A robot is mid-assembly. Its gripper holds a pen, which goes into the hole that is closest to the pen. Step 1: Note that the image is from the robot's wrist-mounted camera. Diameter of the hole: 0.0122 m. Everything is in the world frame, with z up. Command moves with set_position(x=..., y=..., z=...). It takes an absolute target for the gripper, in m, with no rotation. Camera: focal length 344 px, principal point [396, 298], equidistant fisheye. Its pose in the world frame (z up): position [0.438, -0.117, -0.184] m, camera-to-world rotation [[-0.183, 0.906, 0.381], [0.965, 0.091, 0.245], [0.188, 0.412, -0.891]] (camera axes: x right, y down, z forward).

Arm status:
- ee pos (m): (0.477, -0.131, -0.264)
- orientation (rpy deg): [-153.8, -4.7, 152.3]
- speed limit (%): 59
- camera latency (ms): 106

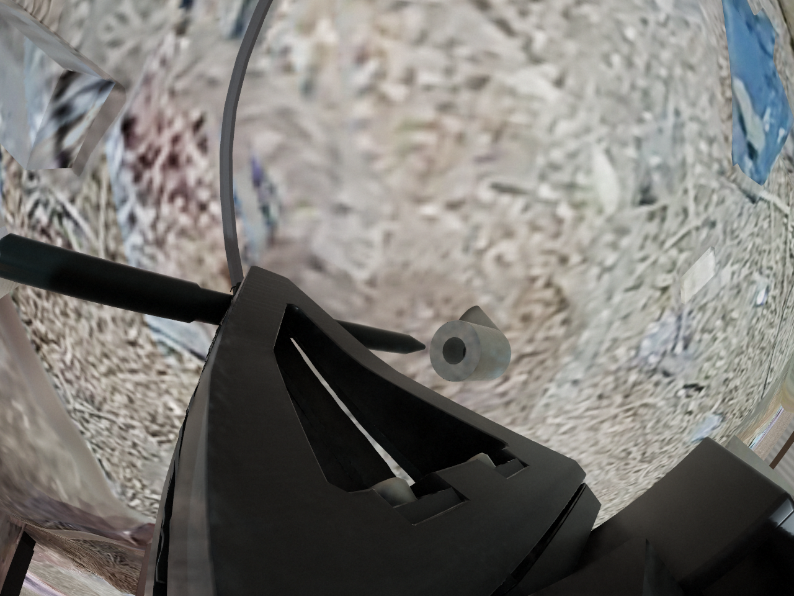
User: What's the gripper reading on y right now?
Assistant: -0.131
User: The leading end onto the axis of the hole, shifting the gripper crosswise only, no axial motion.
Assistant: set_position(x=0.477, y=-0.131, z=-0.264)
